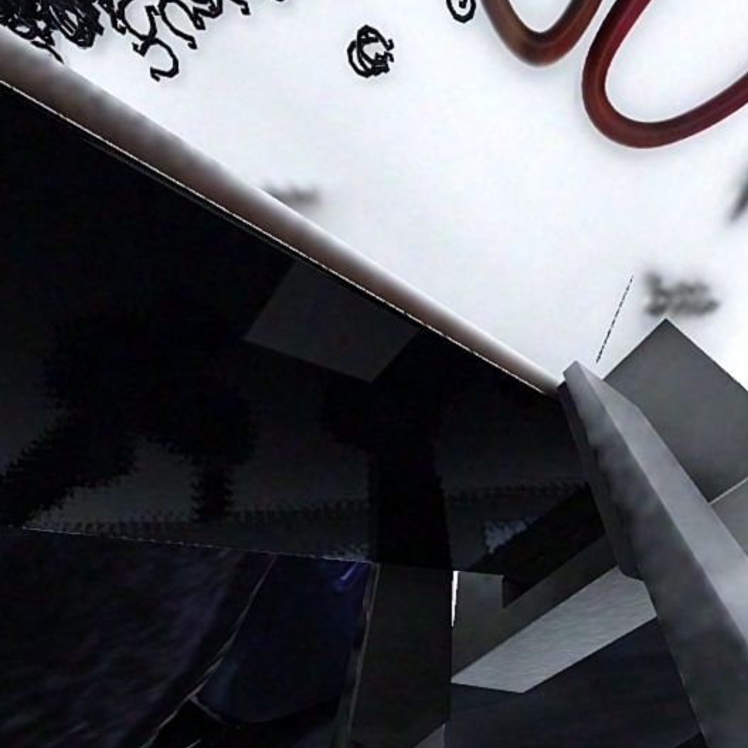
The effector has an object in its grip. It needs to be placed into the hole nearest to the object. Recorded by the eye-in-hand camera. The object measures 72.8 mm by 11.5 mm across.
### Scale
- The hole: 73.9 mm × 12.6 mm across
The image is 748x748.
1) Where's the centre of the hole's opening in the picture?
x=564, y=545
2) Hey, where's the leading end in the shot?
x=578, y=513
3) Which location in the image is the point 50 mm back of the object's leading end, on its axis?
x=454, y=477
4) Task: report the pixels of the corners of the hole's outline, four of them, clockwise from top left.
x=501, y=577, x=635, y=471, x=648, y=501, x=502, y=609
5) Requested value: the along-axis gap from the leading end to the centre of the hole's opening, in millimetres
6 mm
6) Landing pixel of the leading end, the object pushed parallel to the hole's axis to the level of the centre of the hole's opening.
x=589, y=519
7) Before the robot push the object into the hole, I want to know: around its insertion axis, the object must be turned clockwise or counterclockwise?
Counterclockwise
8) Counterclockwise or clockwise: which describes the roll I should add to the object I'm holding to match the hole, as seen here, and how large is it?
Counterclockwise, 2°.
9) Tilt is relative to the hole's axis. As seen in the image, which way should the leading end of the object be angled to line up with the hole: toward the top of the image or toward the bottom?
bottom
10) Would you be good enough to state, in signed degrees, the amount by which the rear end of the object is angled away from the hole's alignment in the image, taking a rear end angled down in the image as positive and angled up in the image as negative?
+7°
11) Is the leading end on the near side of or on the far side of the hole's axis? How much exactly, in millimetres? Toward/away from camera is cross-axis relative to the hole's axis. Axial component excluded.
Near side, 8 mm
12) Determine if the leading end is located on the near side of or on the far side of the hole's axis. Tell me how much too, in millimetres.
Near side, 8 mm
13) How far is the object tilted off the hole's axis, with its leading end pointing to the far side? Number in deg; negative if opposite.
+9
